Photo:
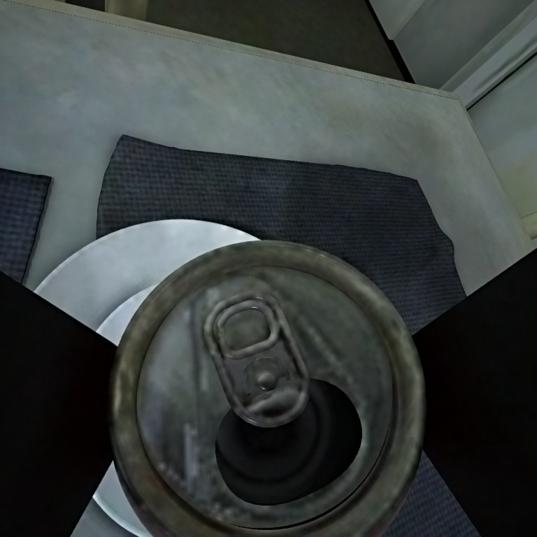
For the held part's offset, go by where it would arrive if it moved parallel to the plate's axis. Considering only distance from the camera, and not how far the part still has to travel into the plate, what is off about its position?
It is too far from the camera

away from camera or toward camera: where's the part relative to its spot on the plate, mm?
away from camera, 15.0 mm

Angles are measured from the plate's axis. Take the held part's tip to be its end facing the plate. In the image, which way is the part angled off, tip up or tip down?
Tip down

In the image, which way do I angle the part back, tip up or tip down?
Tip up

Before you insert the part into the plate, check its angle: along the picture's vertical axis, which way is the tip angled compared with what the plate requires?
Down

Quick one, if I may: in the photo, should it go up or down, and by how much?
Up, 25.2 mm

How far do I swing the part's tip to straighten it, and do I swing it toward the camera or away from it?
25°, toward the camera
